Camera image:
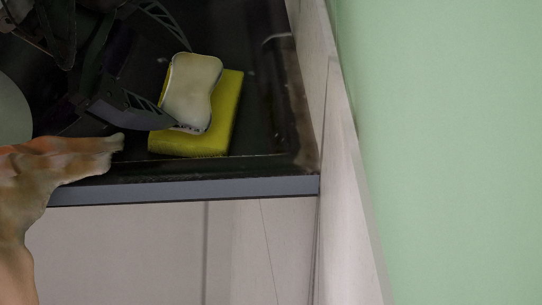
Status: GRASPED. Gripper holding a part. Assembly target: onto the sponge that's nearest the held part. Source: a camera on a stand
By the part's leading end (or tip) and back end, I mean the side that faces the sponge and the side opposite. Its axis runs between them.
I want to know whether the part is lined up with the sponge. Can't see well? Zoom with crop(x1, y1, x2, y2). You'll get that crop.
crop(80, 0, 290, 210)
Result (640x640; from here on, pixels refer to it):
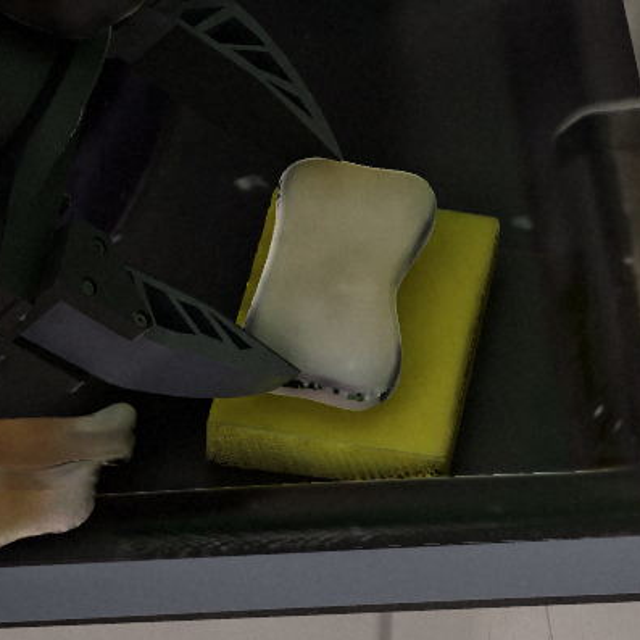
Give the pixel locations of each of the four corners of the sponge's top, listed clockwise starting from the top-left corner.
(272, 181), (505, 213), (446, 457), (204, 423)
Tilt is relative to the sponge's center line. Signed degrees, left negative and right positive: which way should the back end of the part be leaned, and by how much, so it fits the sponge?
-3°
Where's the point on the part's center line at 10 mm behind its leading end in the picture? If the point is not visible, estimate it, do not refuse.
(337, 277)
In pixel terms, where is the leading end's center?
(335, 299)
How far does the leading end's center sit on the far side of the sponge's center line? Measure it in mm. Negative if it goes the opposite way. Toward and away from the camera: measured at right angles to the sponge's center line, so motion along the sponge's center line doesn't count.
-2.3
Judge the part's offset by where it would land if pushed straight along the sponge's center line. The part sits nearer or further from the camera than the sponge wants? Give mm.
Nearer, 2.3 mm.
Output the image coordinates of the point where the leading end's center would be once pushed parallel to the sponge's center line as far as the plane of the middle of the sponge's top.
(334, 321)
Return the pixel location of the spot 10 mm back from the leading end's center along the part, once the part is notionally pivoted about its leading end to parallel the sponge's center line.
(336, 274)
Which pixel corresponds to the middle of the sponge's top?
(358, 316)
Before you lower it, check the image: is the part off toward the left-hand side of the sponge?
Yes
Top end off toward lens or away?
toward
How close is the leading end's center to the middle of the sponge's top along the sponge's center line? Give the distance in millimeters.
8.9 mm
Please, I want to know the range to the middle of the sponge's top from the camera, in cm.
199.2 cm
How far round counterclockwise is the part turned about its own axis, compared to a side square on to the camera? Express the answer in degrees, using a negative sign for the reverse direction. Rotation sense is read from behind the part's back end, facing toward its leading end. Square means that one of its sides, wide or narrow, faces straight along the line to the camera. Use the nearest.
-5
